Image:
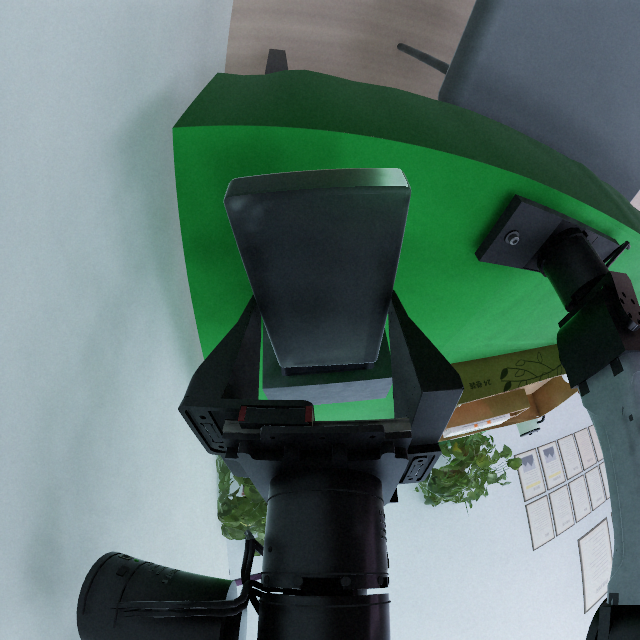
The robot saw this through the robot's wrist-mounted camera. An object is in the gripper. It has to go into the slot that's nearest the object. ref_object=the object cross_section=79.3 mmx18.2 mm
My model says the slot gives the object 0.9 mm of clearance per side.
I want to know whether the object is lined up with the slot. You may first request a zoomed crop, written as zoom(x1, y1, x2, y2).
zoom(200, 160, 510, 470)
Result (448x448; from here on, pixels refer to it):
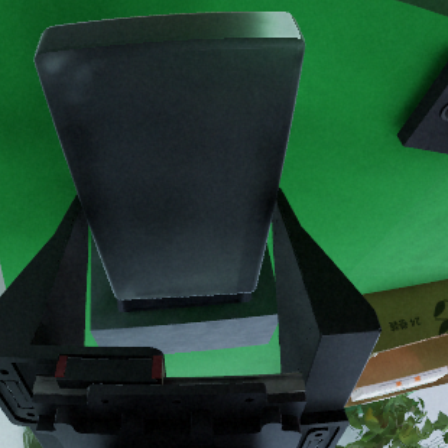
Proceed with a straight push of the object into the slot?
No. Roll the object 2.4 deg anticlockwise, as seen from its back end. Shift the object 3 mm away from the viewer. Then push it straight in.
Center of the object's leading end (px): [184, 283]
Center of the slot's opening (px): [184, 292]
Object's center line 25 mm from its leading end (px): [183, 262]
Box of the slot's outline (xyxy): [117, 272, 252, 312]
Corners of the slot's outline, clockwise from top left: [117, 283], [247, 272], [252, 301], [117, 312]
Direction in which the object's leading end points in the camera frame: [0.05, 0.55, 0.84]
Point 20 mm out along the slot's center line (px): [183, 277]
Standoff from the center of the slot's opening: 18 mm
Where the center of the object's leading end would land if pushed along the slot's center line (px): [185, 297]
